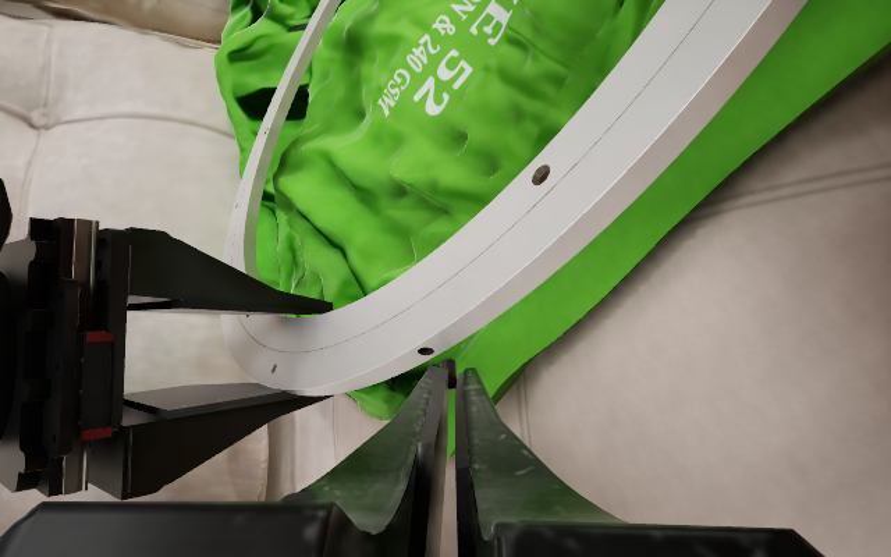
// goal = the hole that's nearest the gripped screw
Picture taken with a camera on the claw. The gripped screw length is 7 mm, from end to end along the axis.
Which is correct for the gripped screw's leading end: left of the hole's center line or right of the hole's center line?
right

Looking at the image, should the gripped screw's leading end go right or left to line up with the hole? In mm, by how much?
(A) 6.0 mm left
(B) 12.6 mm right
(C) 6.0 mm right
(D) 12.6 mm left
A

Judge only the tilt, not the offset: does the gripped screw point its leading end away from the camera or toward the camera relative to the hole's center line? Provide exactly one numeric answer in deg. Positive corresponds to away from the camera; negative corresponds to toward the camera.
6

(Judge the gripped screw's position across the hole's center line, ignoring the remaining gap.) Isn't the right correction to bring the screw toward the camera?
Yes

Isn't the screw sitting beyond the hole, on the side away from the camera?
Yes
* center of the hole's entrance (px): [425, 351]
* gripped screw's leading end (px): [448, 363]
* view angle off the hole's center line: 61°
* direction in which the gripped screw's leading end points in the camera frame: [-0.02, -0.75, 0.67]
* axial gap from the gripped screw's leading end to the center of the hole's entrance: 1.8 mm
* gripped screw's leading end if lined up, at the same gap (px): [425, 357]
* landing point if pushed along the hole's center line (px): [448, 357]
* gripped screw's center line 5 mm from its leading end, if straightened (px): [448, 379]
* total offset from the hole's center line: 6.8 mm
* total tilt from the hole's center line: 6°
